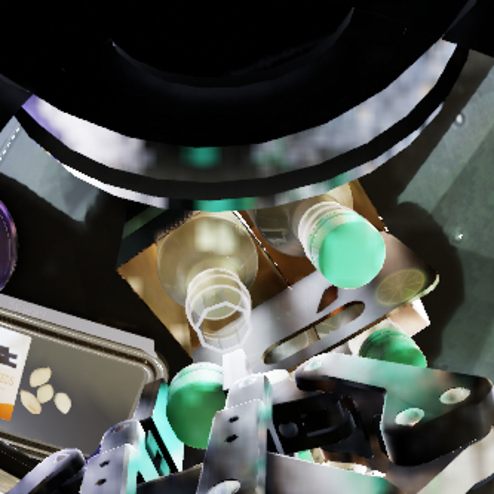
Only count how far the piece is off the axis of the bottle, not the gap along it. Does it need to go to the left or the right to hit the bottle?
right
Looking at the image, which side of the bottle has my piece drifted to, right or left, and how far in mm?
Left, 11.5 mm
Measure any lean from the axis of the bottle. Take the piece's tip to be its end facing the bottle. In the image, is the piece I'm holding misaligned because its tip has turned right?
Yes
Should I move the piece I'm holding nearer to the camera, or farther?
I should move it nearer.
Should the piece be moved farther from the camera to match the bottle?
No
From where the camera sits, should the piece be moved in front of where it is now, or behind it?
in front
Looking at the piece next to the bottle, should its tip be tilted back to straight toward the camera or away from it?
Its tip should be tilted back toward the camera.
